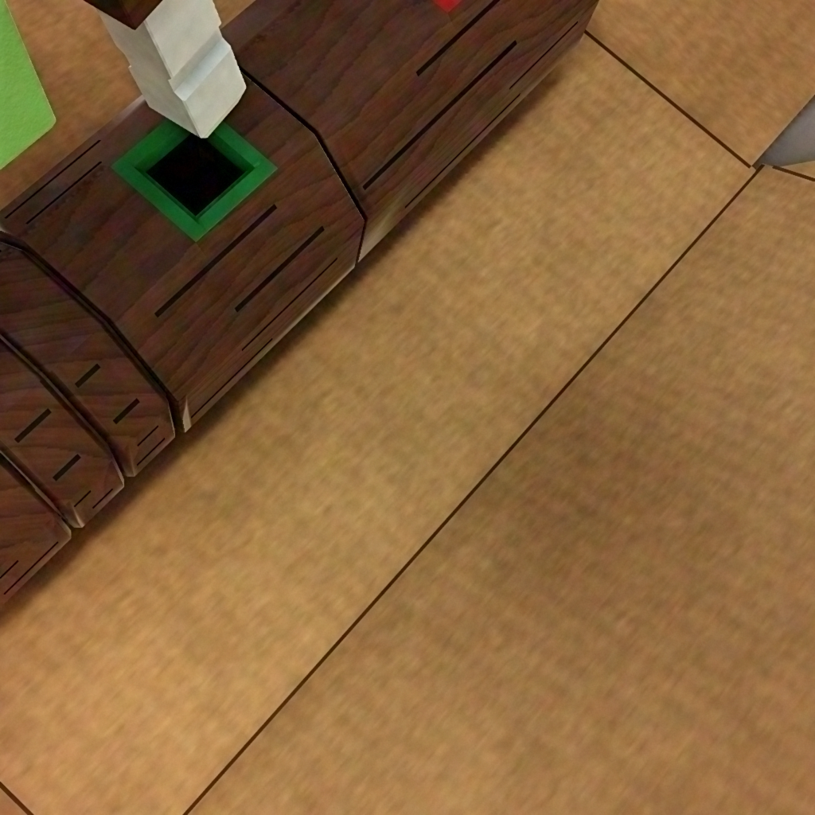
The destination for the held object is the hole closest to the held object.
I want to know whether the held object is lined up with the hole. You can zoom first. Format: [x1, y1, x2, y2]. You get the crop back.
[0, 0, 330, 330]
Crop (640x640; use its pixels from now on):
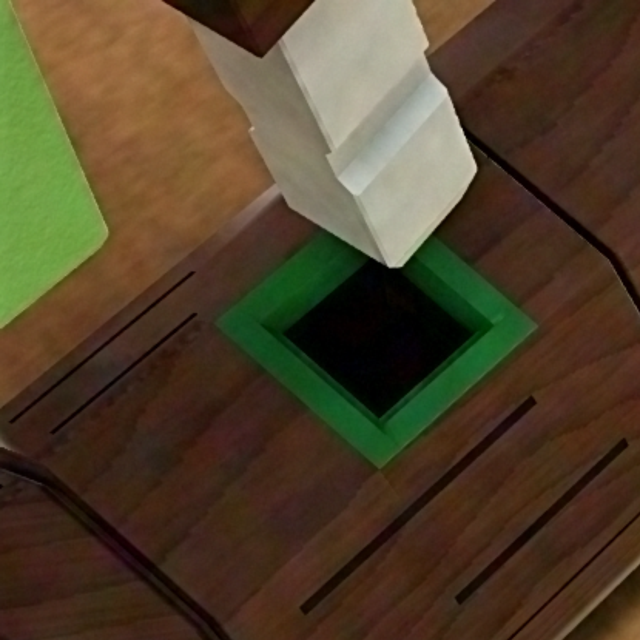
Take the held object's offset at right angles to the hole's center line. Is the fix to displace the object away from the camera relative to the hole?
No
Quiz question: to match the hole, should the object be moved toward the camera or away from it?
Toward it
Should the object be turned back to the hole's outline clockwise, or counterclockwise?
clockwise
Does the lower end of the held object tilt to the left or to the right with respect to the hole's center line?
Right
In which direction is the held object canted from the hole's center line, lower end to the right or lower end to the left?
Right
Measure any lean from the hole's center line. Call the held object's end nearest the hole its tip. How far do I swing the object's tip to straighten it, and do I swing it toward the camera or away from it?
4°, away from the camera
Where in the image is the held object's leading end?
[394, 211]
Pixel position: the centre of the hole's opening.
[377, 325]
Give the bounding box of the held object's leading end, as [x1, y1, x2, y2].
[315, 145, 473, 279]
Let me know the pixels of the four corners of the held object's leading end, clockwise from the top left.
[387, 145], [473, 196], [401, 279], [315, 226]
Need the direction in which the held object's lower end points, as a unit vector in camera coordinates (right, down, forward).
[0.10, 0.34, 0.94]
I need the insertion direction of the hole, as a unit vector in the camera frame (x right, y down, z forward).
[-0.15, 0.31, 0.94]
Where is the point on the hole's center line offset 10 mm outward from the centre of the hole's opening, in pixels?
[372, 266]
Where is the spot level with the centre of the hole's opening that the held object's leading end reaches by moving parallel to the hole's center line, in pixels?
[399, 293]
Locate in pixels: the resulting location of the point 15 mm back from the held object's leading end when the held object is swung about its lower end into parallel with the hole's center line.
[388, 105]
